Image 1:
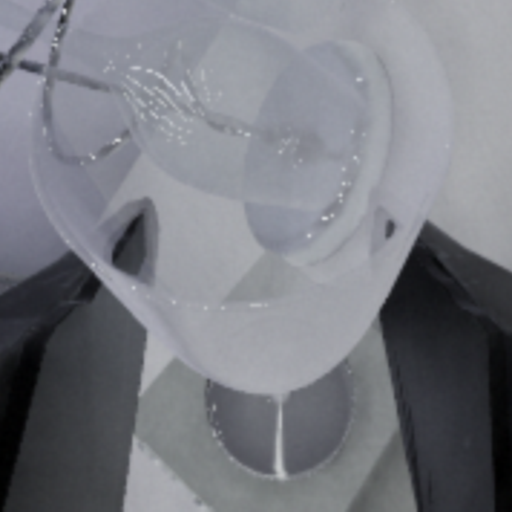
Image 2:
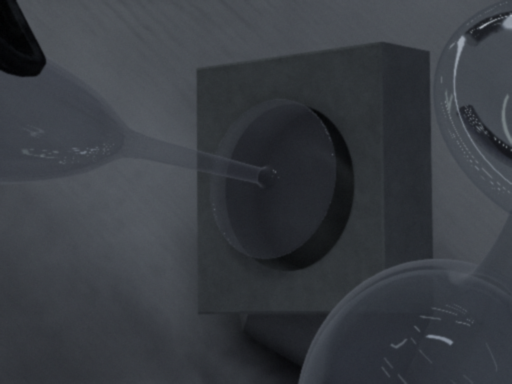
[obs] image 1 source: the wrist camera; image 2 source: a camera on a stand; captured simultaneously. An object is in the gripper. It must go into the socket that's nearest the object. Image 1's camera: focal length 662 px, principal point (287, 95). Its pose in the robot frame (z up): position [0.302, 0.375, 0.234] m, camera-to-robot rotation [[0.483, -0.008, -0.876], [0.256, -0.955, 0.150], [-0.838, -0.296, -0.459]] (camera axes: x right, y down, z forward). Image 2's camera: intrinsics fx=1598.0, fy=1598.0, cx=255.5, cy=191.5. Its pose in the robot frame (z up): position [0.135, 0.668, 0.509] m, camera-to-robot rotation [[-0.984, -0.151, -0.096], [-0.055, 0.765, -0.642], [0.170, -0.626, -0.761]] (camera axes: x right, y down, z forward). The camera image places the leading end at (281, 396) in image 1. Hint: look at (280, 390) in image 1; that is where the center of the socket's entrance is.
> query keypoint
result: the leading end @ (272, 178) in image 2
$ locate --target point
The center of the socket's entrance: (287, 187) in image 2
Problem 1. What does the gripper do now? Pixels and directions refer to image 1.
Tilt the object's back end 4° right and 4° toward the top of the picture, pivoting on its leading end. Move the object 0.0037 m toward the top of the picture. Then push it straight in.
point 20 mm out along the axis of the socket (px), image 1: (283, 375)
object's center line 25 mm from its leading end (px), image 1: (279, 383)
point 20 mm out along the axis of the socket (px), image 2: (250, 184)
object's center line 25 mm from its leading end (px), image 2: (226, 167)
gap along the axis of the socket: 0.0055 m
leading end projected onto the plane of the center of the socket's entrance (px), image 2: (282, 179)
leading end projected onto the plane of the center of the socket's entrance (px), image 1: (280, 400)
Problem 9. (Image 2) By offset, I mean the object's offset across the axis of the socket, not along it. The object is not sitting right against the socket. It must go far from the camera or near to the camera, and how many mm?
Near to the camera, by 2.6 mm.
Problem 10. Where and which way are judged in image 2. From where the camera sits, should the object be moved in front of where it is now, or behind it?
in front
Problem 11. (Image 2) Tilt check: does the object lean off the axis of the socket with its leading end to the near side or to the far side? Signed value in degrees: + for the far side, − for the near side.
1
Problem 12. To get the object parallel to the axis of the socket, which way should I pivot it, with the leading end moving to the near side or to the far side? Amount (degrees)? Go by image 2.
near side, 1°
